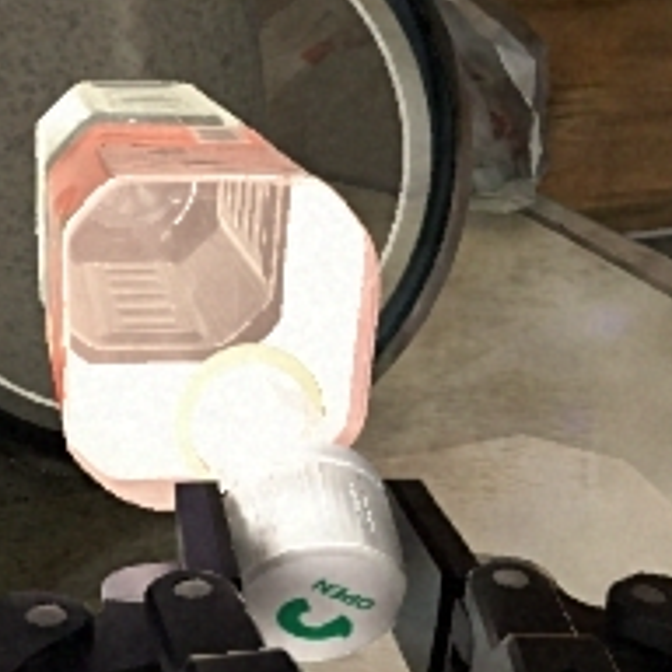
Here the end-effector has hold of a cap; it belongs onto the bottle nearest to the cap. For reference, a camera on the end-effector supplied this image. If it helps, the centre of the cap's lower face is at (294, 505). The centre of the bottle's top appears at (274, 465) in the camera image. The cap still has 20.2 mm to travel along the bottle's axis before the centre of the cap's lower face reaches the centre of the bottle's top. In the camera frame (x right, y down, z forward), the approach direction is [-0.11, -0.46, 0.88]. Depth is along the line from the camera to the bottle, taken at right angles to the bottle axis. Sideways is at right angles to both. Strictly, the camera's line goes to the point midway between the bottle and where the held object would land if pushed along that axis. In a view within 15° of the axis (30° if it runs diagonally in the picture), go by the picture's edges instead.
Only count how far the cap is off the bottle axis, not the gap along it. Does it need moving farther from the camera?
Yes.

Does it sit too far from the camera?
No.

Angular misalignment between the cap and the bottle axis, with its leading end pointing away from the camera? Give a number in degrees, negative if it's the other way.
-12

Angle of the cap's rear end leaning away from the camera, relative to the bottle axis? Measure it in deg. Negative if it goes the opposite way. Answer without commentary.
12

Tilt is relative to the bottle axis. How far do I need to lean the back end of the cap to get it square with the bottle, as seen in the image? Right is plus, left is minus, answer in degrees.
11°

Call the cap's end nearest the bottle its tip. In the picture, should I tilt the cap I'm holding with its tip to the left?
Yes
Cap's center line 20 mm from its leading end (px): (310, 595)
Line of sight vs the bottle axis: 31°
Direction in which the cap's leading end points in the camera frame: [-0.03, -0.68, 0.73]
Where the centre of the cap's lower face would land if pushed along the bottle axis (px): (268, 452)
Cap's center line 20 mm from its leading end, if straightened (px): (324, 568)
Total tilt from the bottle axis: 16°
